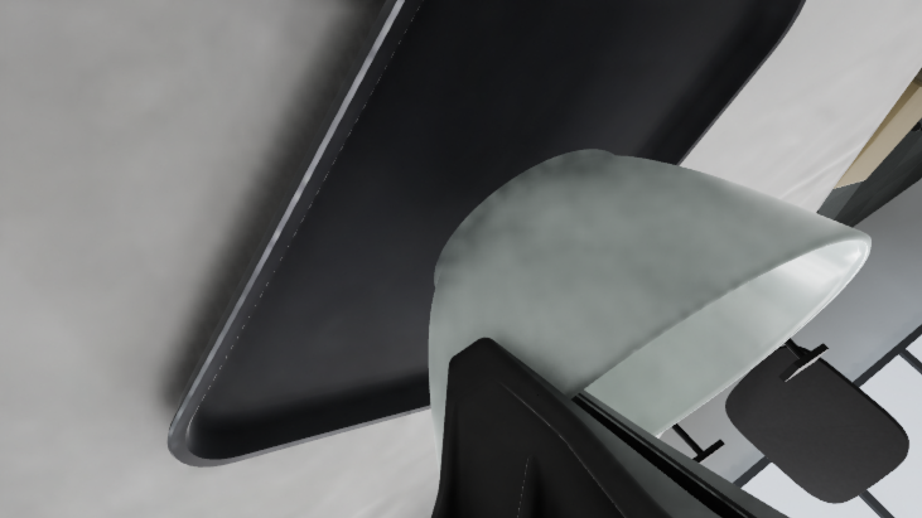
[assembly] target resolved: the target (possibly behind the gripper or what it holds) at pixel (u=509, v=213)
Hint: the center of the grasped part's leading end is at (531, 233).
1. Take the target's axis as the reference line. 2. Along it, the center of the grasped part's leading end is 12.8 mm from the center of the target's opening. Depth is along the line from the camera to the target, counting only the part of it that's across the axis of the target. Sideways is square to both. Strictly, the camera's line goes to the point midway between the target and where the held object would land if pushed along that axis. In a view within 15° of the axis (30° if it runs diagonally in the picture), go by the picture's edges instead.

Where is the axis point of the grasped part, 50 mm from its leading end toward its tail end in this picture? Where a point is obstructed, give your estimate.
(638, 379)
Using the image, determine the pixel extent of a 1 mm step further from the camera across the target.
1.6
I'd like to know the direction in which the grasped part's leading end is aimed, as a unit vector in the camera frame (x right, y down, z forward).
[-0.50, -0.75, 0.43]
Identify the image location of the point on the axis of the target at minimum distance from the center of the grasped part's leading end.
(535, 242)
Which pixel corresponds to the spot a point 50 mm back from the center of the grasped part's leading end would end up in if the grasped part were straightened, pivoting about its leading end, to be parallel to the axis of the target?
(655, 366)
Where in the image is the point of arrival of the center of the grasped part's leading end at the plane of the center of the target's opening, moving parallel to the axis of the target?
(504, 203)
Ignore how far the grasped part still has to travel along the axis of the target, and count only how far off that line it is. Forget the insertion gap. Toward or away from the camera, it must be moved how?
Away from the camera
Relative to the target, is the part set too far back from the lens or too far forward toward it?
Too far forward toward the lens, 7 mm.
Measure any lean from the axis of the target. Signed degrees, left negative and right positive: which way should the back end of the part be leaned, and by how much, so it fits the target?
+6°
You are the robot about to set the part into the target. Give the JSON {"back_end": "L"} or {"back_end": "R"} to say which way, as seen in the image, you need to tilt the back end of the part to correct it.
{"back_end": "R"}
